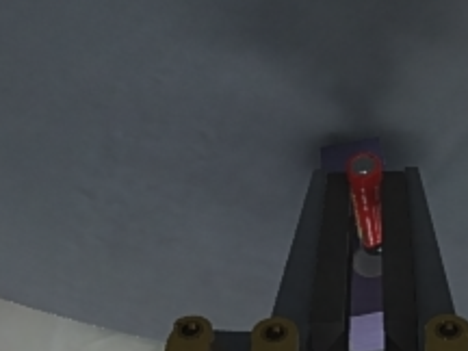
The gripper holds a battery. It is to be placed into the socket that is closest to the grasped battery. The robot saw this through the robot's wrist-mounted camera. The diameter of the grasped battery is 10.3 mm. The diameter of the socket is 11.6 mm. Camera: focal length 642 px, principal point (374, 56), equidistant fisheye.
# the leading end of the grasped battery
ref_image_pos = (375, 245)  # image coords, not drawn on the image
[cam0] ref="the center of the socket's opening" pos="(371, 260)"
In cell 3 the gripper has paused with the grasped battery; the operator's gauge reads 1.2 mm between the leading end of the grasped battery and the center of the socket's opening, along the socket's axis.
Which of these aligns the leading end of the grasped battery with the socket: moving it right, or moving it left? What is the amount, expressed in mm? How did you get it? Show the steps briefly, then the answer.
Leading end at (375, 245), socket at (371, 260)
Gap along the axis ≈ 1.2 mm
Pushed straight in, it lands at (376, 247)
Its miss has a component of 6.7 px right
Scale that way ≈ 2.86 px/mm
Offset = 6.7 / 2.86 = 2.3 mm
Answer: left, 2.3 mm
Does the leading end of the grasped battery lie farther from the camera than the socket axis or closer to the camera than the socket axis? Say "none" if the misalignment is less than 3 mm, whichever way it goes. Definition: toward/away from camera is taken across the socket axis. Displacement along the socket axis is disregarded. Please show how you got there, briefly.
Leading end at (375, 245), socket at (371, 260)
Gap along the axis ≈ 1.2 mm
Pushed straight in, it lands at (376, 247)
Its miss has a component of 12.1 px farther from the camera
Scale that way ≈ 2.39 px/mm
Offset = 12.1 / 2.39 = 5.1 mm
Answer: farther
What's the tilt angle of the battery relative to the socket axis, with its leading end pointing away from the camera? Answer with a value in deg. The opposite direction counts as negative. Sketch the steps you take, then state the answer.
If it were straight, the battery would be seen about 33° from end-on
It's seen about 34° from end-on
Its back end leans 34 - 33 = 1° farther from the camera, so its leading end points closer to the camera
Answer: -1
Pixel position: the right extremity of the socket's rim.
(387, 257)
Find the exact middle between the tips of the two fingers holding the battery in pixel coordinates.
(366, 201)
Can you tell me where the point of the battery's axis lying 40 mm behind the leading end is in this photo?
(364, 173)
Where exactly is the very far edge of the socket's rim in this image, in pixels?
(369, 246)
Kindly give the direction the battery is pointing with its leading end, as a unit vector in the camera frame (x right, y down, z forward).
[0.09, 0.76, 0.64]
